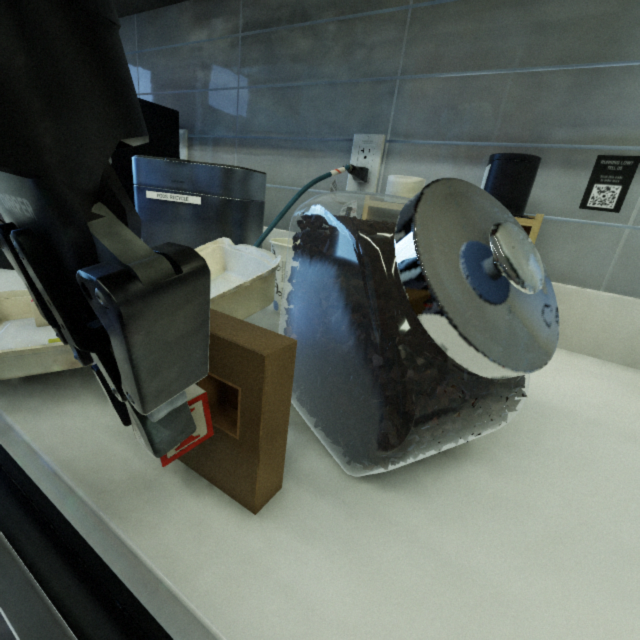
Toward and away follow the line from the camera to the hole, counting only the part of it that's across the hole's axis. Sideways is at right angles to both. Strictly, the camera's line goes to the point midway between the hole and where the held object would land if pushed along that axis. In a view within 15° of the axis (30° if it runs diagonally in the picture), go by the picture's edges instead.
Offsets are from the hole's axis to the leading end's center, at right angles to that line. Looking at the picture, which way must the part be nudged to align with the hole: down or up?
Down
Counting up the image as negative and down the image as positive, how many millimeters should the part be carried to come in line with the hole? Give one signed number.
+6.4 mm
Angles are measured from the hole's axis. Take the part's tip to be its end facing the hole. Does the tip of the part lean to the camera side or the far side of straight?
It leans to the camera side, by 11°.
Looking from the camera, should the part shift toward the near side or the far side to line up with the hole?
Near side
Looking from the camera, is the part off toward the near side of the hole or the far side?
Far side
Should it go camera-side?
Yes.
